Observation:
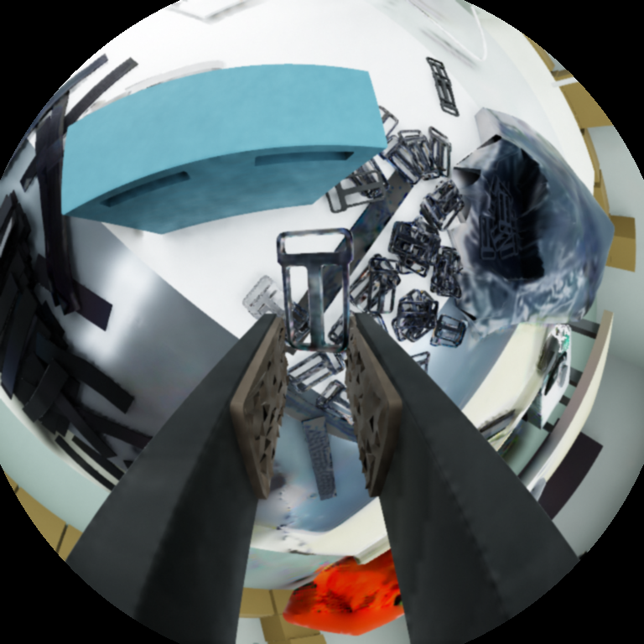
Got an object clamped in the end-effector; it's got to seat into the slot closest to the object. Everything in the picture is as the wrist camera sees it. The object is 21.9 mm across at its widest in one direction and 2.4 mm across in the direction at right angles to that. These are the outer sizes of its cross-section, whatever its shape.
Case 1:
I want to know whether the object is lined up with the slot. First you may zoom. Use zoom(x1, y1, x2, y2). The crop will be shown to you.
zoom(120, 120, 440, 440)
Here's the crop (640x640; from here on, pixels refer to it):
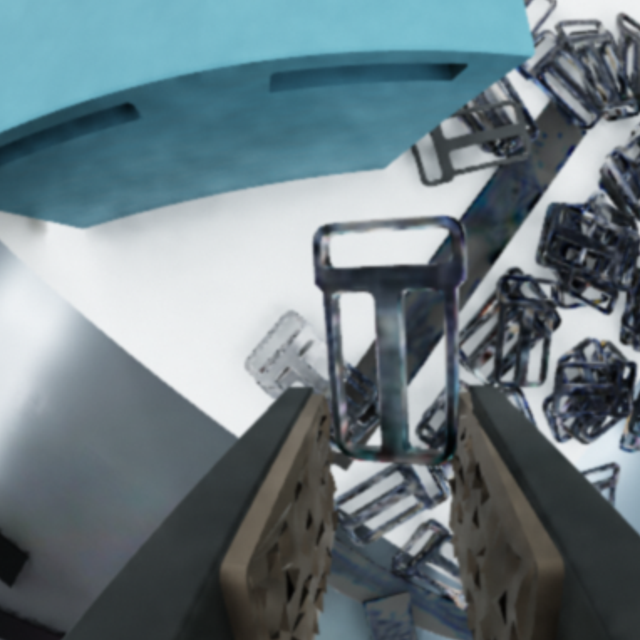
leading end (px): (385, 218)
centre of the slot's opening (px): (369, 73)
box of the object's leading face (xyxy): [312, 213, 463, 225]
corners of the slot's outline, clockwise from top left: (270, 73), (470, 63), (451, 80), (269, 92)
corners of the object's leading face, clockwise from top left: (312, 225), (460, 213), (463, 215), (318, 225)
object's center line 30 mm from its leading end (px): (395, 425)
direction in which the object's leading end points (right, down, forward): [-0.04, -0.95, -0.29]
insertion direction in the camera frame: [-0.14, -0.94, -0.30]
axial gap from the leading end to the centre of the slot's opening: 20.5 mm
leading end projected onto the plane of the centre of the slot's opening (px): (364, 82)

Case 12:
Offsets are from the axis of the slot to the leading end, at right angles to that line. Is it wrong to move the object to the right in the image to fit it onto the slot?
No

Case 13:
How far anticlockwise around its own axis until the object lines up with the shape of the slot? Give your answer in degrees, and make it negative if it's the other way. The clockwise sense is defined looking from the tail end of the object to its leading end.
-31

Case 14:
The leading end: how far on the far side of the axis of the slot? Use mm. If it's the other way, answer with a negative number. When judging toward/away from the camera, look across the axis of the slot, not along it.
3.2

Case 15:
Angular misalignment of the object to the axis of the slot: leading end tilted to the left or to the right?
right

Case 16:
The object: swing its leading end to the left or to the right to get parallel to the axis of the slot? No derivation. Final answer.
left

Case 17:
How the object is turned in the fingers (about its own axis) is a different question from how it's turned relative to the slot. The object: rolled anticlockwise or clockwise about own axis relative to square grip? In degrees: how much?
anticlockwise, 16 deg
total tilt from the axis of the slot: 6 deg
